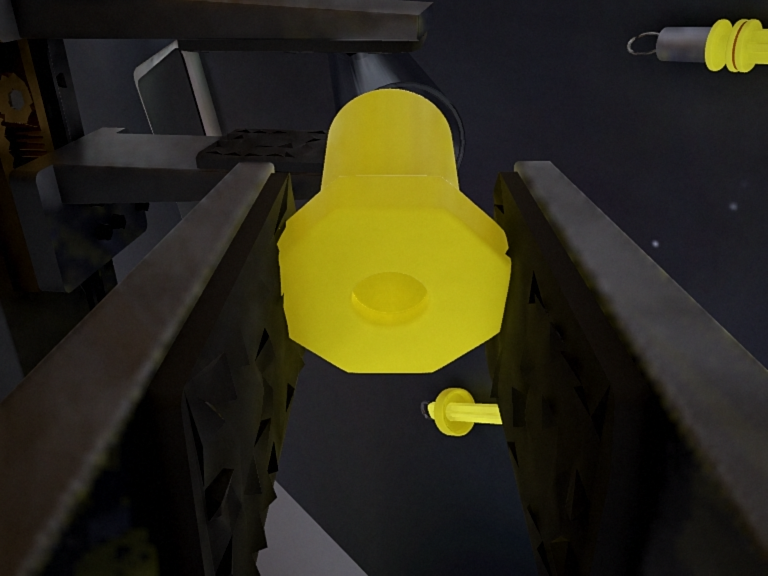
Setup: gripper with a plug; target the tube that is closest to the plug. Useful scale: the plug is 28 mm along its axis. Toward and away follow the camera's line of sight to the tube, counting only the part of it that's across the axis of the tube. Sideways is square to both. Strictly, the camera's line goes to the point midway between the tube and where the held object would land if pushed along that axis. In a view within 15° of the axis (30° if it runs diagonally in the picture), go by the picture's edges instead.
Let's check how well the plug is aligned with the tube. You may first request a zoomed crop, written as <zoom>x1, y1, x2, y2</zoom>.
<zoom>160, 0, 560, 400</zoom>
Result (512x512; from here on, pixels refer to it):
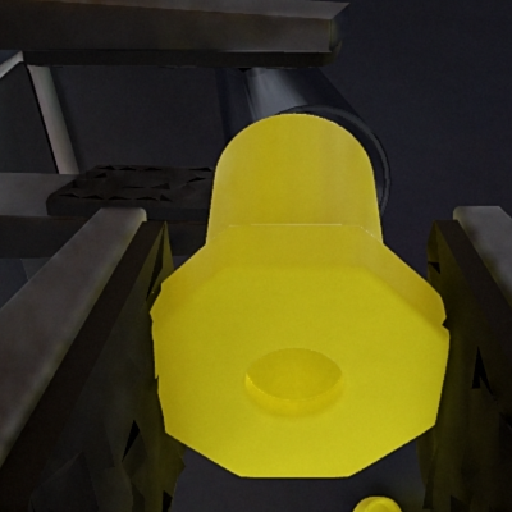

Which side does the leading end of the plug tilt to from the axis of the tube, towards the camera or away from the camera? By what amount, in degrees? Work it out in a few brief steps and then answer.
Leading end at (294, 184)
20 mm back along its center line: (294, 314)
If it were straight, that would be at (319, 251)
The difference has a component of 53.1 px away from the camera
At about 11.23 px/mm, that's 53.1 / 11.23 = 4.7 mm
Its rear end leans asin(4.7 / 20) = 14° that way, so its leading end points towards the camera
Final answer: towards, 14°

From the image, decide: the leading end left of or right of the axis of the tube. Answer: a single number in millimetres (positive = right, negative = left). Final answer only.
-1.6

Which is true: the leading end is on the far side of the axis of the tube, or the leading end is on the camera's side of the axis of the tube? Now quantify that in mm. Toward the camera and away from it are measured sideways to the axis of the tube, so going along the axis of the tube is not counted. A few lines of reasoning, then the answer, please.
Leading end at (294, 184), tube at (312, 188)
Gap along the axis ≈ 12.9 mm
Pushed straight in, it lands at (282, 153)
Its miss has a component of 43.2 px towards the camera
Scale that way ≈ 8.51 px/mm
Offset = 43.2 / 8.51 = 5.1 mm
Final answer: camera's side, 5.1 mm

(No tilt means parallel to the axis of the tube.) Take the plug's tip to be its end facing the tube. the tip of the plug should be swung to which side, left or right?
left

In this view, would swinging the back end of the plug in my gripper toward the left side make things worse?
Yes

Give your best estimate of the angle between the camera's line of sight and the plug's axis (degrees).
33°

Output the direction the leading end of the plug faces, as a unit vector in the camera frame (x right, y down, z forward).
[0.01, -0.70, 0.71]

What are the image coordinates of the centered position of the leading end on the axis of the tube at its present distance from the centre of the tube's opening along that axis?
(327, 222)
